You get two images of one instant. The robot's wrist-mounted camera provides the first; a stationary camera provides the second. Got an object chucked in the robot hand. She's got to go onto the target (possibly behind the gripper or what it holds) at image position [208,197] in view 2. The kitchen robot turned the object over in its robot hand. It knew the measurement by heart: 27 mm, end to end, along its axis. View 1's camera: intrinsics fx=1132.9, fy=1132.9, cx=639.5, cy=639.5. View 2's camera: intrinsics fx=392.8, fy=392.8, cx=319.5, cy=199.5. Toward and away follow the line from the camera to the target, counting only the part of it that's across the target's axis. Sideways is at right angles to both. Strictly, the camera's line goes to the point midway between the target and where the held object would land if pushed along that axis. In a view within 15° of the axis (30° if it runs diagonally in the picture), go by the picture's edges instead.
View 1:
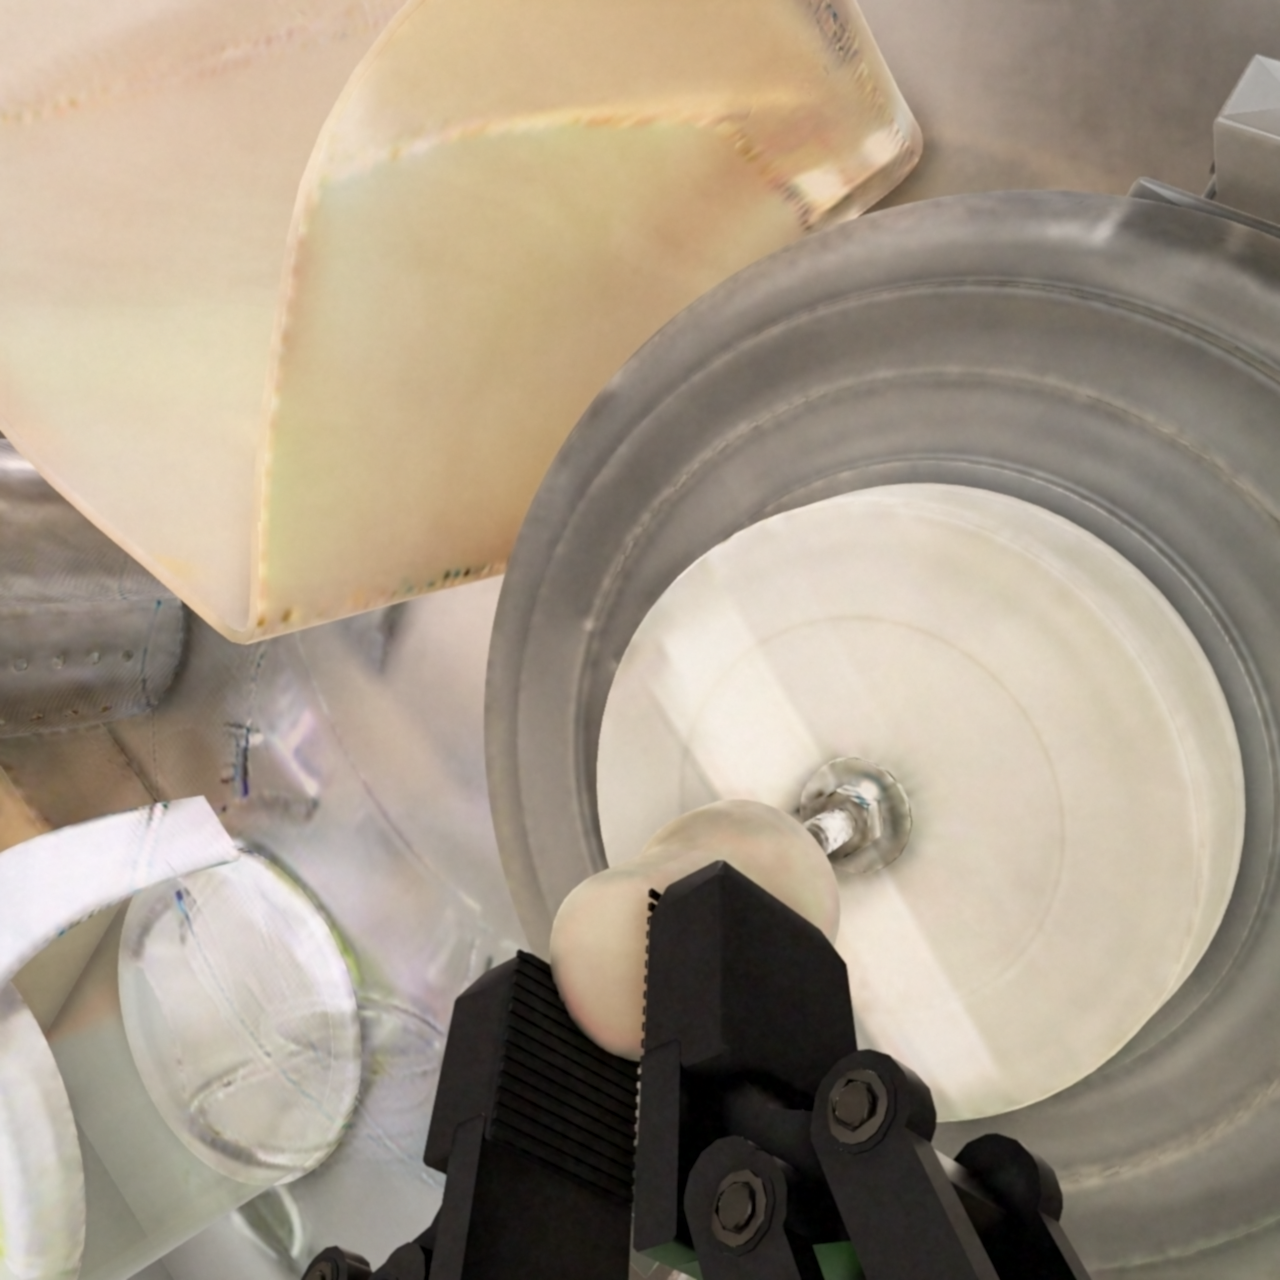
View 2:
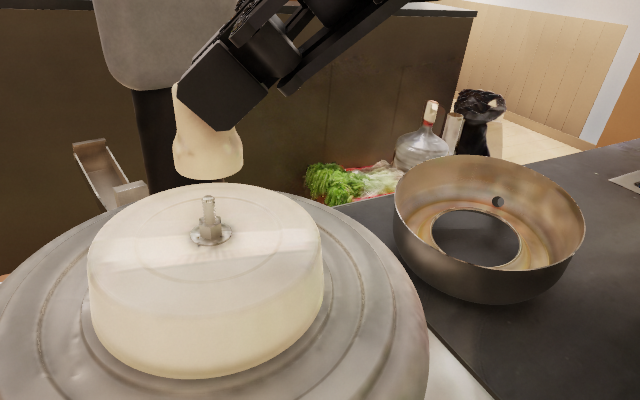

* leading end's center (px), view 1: (748, 896)
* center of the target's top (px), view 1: (808, 842)
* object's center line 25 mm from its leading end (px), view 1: (633, 963)
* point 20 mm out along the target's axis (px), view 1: (737, 885)
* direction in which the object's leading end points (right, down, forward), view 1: [0.51, -0.06, 0.86]
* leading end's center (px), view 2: (209, 165)
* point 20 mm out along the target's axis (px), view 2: (203, 146)
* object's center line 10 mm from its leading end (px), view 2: (207, 137)
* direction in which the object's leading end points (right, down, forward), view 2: [-0.06, 0.86, 0.51]
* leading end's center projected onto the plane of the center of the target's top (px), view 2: (212, 201)
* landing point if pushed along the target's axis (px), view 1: (798, 865)
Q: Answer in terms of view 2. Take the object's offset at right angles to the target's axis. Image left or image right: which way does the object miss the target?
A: Image right
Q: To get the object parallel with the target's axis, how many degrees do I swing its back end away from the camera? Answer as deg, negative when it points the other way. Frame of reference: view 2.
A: -1
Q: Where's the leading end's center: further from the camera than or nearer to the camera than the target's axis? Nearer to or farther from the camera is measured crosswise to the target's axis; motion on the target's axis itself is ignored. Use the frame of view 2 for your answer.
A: nearer
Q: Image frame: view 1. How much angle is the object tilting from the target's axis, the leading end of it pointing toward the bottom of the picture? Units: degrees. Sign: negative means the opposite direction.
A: 1
